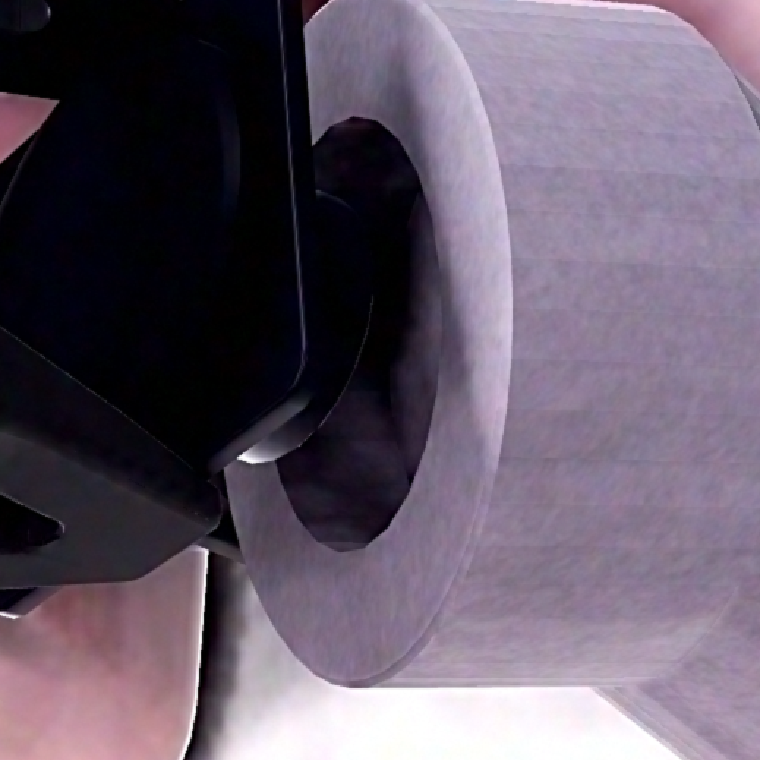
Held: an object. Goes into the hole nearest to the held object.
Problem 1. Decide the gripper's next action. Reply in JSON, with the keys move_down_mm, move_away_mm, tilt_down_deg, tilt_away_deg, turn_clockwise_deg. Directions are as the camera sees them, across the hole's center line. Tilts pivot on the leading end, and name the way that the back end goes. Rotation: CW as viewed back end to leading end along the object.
{"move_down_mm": 0.2, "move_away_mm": -0.3, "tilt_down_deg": 15, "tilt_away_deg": 10, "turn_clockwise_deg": 0}
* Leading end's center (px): (292, 330)
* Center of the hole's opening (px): (346, 333)
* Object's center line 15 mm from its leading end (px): (170, 286)
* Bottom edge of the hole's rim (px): (338, 552)
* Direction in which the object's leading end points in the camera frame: [0.80, 0.30, 0.52]
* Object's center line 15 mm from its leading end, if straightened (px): (152, 324)
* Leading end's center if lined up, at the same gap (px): (293, 331)
